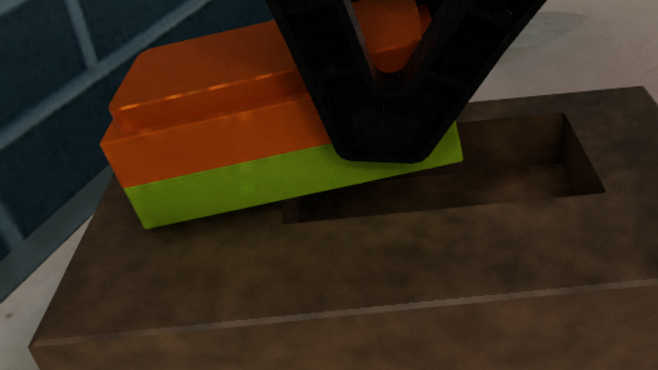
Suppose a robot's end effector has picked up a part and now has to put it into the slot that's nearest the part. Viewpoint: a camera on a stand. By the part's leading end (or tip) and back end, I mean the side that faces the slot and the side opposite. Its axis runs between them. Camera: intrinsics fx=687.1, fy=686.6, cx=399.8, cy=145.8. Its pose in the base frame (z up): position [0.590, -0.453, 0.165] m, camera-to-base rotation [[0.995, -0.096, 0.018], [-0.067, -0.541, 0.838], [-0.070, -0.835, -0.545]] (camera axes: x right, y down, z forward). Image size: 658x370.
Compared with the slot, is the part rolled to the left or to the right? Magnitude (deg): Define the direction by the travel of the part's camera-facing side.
0°

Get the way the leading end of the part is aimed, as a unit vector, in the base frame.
[0.14, 0.00, -0.99]

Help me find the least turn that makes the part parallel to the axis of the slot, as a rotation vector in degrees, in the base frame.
[0, 8, 0]

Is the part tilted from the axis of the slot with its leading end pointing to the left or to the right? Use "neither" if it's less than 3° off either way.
right
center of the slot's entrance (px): (435, 163)
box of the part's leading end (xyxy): [143, 85, 464, 230]
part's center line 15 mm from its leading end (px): (284, 90)
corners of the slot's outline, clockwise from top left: (291, 138), (563, 112), (606, 192), (281, 224)
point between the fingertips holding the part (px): (377, 110)
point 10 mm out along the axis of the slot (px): (433, 123)
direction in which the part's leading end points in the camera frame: [0.21, 0.82, 0.54]
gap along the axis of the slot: 5.7 mm
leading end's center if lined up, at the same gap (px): (434, 140)
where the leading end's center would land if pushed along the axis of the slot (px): (309, 174)
